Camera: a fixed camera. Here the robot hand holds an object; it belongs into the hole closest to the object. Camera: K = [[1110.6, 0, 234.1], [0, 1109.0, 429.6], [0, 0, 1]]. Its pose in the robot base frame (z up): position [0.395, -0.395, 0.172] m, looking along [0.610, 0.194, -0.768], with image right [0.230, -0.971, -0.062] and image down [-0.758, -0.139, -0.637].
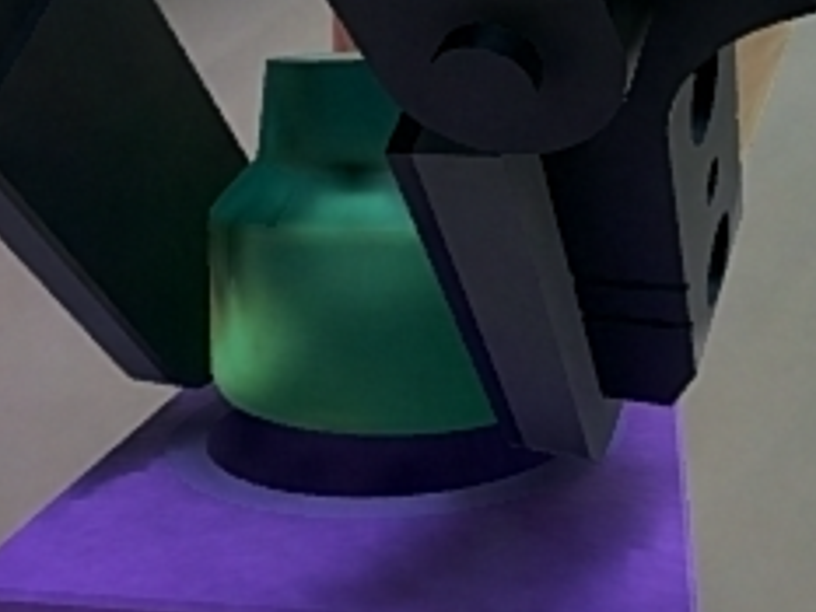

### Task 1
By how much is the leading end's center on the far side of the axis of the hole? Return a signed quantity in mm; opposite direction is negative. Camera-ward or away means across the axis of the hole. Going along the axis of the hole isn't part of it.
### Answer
-0.3

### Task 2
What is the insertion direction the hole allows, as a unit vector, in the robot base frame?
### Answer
[-0.48, -0.17, -0.86]

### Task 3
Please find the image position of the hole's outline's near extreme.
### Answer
(392, 497)

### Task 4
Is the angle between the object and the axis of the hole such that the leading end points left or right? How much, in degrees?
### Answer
3 deg left

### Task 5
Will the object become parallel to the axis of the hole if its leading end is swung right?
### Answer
Yes

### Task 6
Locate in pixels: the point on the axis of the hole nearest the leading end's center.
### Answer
(384, 375)

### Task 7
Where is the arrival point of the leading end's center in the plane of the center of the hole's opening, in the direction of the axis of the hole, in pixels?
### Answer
(388, 425)

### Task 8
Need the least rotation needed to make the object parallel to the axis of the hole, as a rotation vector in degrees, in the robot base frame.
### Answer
[-3, 0, 2]

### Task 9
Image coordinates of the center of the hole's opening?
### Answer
(388, 424)

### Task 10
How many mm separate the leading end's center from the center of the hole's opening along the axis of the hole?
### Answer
4.8 mm

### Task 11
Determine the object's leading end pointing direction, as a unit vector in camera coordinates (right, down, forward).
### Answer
[0.05, 0.94, 0.35]

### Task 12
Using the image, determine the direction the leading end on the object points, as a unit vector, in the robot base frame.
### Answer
[-0.49, -0.11, -0.87]

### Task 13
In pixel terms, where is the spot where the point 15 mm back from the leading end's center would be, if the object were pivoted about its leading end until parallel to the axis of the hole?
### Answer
(374, 213)

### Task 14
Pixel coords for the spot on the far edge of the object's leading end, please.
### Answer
(382, 331)

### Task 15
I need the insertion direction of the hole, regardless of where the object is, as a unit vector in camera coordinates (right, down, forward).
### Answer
[0.11, 0.94, 0.33]
